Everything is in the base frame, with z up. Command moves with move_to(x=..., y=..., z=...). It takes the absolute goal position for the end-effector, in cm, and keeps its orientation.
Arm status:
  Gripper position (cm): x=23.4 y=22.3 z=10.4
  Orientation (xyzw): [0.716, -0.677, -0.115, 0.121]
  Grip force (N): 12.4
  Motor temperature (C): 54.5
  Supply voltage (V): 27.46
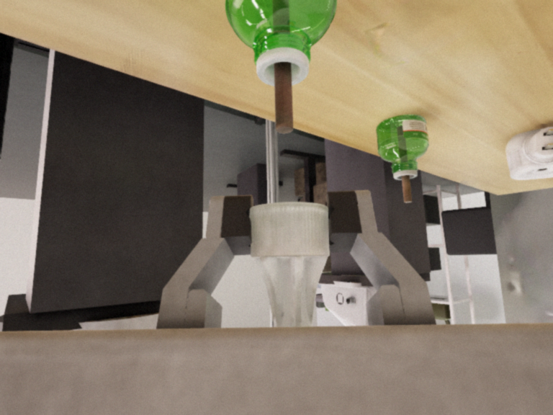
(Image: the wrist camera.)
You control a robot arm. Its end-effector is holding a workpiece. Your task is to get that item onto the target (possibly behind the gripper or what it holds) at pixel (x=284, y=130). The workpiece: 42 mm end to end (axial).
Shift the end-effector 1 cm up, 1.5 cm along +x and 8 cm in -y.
move_to(x=24.9, y=14.3, z=11.4)
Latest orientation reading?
[0.716, -0.677, -0.115, 0.121]
